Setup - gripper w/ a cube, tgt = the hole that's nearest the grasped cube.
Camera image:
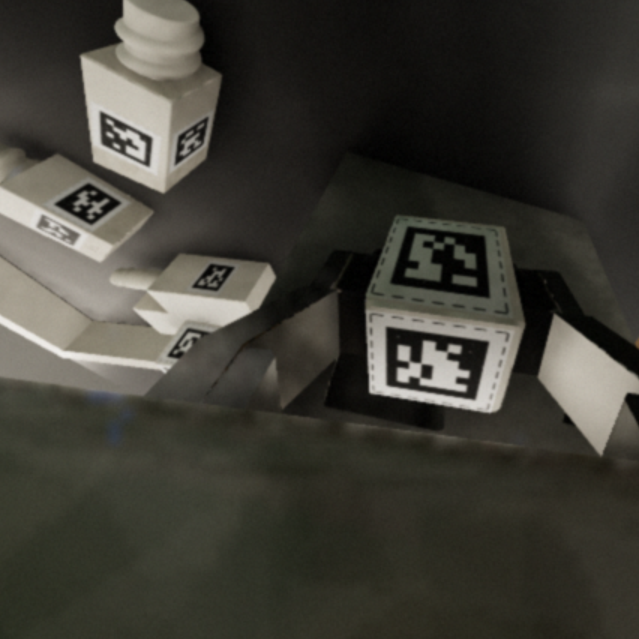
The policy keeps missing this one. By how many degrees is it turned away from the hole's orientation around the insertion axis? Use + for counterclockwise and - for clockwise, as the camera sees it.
-2°

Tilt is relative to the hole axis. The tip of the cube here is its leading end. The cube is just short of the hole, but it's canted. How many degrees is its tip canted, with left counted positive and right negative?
-12°

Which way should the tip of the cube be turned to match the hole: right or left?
Left

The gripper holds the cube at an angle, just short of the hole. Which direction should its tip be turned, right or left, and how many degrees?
Left, 12 degrees

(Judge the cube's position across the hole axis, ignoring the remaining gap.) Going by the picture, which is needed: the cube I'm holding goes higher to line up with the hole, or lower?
higher

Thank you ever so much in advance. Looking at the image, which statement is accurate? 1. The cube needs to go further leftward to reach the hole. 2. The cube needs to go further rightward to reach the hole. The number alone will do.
1

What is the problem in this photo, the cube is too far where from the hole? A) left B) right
B

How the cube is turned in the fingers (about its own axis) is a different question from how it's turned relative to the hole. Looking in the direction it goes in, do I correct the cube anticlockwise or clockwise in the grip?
anticlockwise

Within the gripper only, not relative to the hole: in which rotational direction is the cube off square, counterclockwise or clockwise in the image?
Clockwise

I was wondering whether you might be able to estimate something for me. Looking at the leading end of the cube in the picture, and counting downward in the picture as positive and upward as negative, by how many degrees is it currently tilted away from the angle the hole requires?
+13°

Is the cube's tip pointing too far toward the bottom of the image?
Yes

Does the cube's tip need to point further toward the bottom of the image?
No
